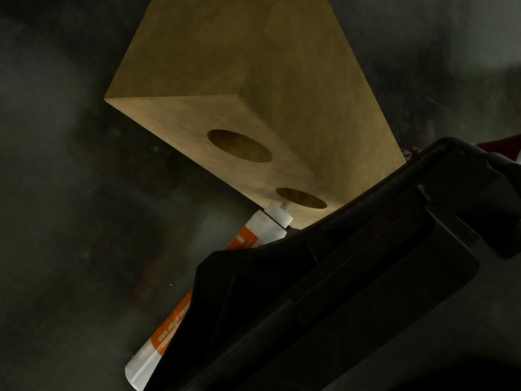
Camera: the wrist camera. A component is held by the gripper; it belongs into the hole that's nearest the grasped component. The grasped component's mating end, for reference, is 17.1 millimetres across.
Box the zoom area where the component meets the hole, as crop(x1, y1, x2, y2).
crop(220, 170, 360, 310)
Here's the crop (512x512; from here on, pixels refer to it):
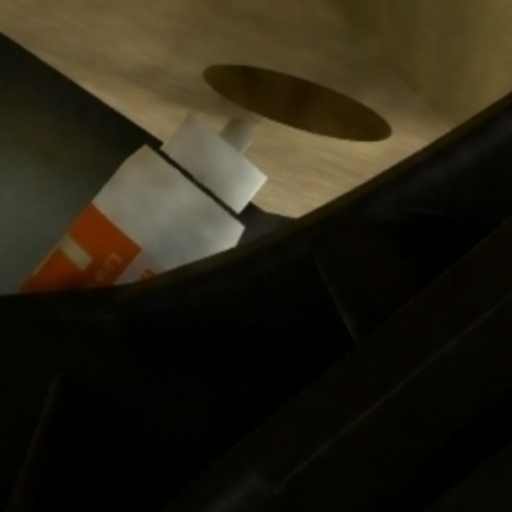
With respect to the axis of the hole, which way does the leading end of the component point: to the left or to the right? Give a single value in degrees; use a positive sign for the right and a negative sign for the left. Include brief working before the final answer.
Leading end at x=249, y=120
20 mm back along its center line: x=145, y=246
If it were straight, that would be at x=197, y=275
The difference has a component of 59.6 px to the left
At about 8.3 px/mm, that's 59.6 / 8.3 = 7.2 mm
Its rear end leans asin(7.2 / 20) = 21° that way, so its leading end points to the right
Answer: 21
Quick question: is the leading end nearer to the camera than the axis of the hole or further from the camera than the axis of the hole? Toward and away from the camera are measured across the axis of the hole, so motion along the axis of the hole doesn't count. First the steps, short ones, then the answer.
Leading end at x=249, y=120, hole at x=296, y=104
Gap along the axis ≈ 1.3 mm
Pushed straight in, it lands at x=252, y=110
Its miss has a component of 19.6 px further from the camera
Scale that way ≈ 2.03 px/mm
Offset = 19.6 / 2.03 = 9.7 mm
Answer: further
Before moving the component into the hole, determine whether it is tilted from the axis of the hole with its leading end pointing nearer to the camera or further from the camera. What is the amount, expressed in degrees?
nearer, 9 degrees
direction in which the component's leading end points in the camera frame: [0.64, -0.77, 0.03]
